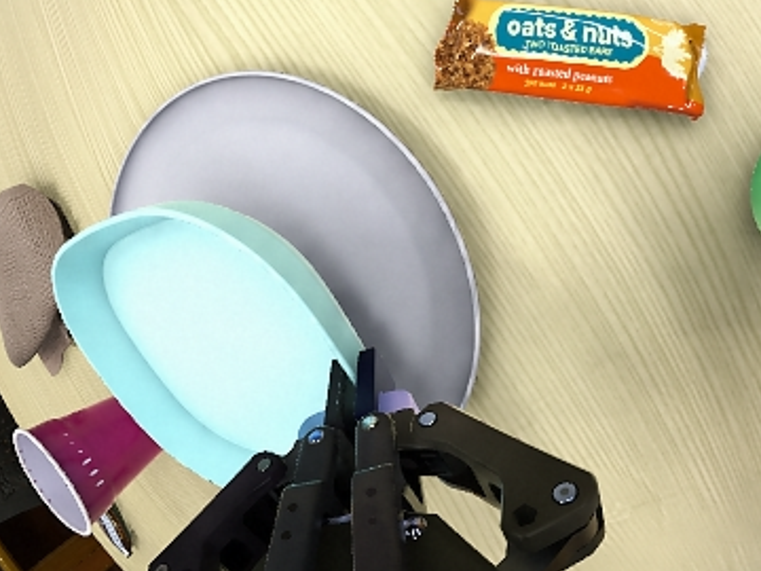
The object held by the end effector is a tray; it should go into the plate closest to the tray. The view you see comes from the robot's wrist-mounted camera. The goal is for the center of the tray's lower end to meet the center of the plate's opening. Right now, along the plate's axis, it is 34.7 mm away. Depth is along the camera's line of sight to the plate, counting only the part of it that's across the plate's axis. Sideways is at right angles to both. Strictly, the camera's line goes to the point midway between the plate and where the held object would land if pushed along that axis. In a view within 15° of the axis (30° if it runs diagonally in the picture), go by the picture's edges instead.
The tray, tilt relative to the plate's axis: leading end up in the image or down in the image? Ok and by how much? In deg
14.0° up
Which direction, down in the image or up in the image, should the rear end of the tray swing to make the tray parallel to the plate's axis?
up
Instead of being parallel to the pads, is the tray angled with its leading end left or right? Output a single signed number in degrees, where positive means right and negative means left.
20.6
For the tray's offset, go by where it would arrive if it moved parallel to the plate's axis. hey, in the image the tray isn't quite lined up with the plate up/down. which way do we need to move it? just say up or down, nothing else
up
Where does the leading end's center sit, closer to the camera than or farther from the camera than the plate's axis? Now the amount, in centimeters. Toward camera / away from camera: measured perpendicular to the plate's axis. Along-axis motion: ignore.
0.57 cm closer
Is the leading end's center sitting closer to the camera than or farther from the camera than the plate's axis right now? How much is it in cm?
0.57 cm closer
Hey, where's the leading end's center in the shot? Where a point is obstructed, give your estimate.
(234, 353)
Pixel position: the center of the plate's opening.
(249, 307)
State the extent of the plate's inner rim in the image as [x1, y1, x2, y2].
[110, 76, 474, 487]
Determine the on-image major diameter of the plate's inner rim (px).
437
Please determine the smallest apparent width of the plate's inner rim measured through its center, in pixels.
335
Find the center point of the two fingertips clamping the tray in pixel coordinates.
(363, 370)
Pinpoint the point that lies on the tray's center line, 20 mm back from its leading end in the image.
(213, 379)
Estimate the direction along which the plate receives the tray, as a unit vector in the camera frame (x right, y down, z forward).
[0.34, -0.20, 0.92]
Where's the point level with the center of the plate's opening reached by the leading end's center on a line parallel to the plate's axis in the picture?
(271, 327)
